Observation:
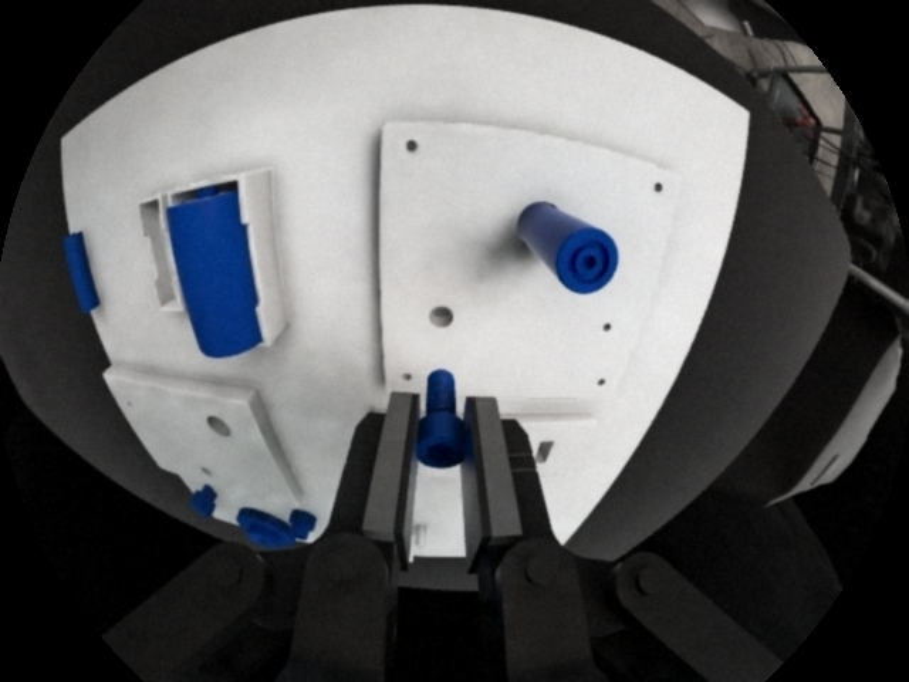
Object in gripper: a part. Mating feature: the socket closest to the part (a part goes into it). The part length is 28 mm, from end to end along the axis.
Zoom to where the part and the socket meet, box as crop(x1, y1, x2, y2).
crop(320, 220, 550, 450)
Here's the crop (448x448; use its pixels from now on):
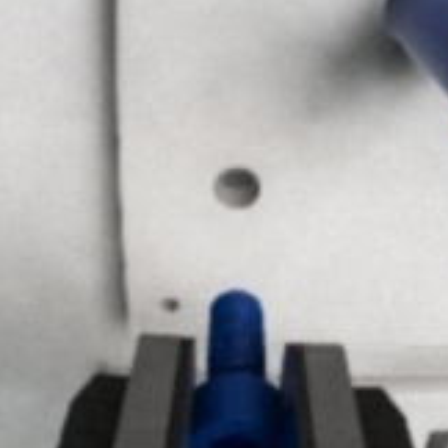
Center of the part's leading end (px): (236, 311)
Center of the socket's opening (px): (236, 189)
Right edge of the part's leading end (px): (263, 311)
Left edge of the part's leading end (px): (209, 311)
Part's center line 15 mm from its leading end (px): (236, 379)
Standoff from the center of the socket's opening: 31.5 mm
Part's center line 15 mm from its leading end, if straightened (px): (235, 379)
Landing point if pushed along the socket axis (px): (237, 211)
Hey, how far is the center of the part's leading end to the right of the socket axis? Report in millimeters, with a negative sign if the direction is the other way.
+0.4
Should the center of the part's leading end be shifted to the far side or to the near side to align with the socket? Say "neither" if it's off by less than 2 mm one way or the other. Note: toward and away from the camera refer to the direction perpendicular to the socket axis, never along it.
Near side
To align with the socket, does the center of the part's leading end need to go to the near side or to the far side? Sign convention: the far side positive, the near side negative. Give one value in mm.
-5.0
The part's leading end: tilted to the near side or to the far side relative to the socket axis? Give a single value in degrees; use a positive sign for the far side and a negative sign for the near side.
+0.2
